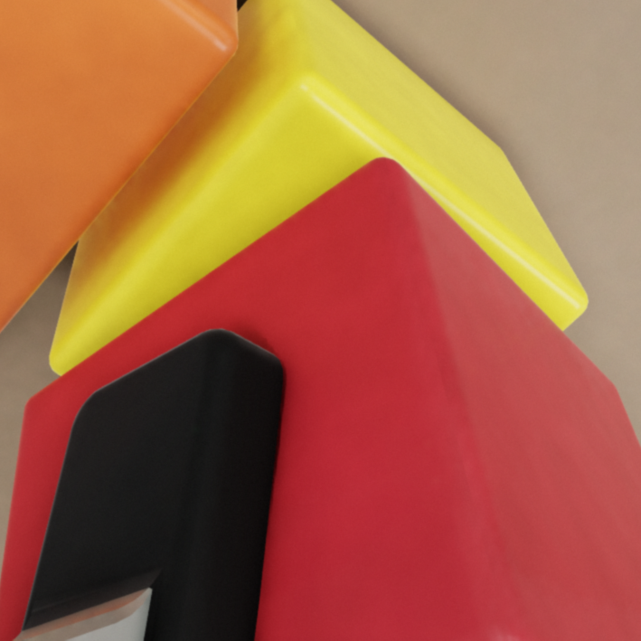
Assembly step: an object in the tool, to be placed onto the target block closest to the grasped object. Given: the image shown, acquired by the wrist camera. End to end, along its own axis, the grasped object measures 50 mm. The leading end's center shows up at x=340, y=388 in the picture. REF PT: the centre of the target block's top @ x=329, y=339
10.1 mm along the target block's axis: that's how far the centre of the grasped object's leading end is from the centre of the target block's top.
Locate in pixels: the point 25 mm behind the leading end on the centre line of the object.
x=370, y=582
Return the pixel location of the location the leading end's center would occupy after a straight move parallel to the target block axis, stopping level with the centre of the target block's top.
x=332, y=338
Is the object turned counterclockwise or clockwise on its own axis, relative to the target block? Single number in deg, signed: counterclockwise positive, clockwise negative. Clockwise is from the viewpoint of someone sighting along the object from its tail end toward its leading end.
-9
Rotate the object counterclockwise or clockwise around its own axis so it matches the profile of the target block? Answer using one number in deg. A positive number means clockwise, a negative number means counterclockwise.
-9
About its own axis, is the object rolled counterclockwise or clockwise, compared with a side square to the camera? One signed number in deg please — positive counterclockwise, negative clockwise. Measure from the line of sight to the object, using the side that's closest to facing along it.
+33
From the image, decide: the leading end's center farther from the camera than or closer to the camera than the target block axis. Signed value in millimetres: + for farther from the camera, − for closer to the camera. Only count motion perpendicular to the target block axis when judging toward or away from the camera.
0
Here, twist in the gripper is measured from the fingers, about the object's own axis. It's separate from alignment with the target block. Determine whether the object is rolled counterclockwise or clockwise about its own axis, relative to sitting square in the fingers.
Clockwise
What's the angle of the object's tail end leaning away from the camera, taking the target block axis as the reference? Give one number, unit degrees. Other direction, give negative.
+12
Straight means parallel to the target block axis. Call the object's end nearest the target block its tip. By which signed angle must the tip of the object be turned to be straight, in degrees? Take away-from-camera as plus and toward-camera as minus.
+12°
